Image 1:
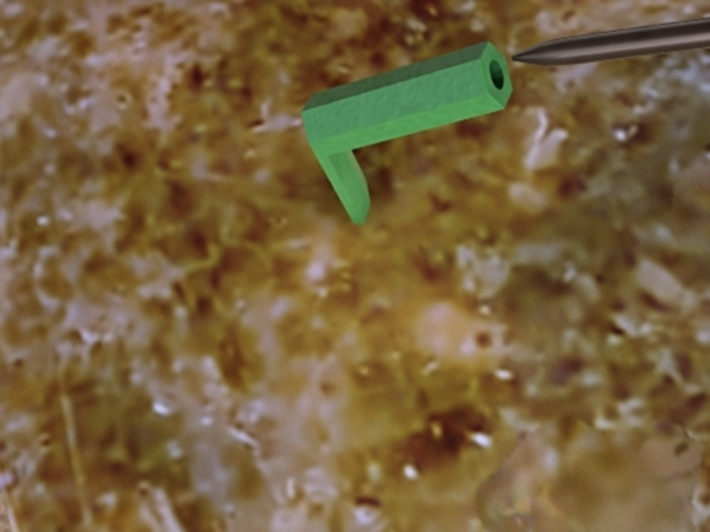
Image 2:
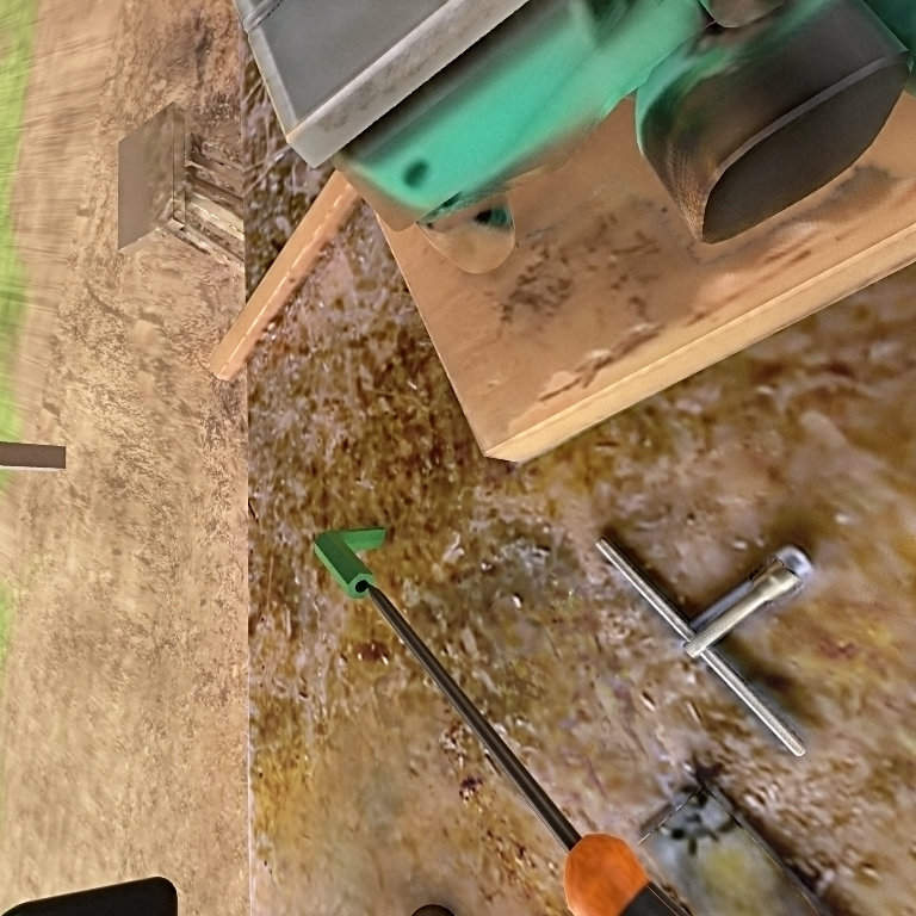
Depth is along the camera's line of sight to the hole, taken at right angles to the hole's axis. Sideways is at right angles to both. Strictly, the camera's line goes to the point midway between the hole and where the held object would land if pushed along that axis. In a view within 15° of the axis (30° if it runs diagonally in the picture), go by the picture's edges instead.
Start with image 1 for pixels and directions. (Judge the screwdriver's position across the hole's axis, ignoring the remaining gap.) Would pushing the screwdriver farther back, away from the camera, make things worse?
Yes

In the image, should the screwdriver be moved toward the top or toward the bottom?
Bottom

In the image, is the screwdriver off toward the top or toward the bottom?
Top

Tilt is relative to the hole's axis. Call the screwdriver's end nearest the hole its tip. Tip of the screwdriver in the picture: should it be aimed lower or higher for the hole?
lower

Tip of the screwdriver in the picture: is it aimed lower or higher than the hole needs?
higher

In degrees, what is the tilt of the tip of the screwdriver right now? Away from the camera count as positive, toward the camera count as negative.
-2°

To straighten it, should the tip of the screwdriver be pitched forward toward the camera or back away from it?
The tip should be pitched back away from the camera.

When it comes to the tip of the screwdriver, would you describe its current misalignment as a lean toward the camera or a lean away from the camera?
Toward
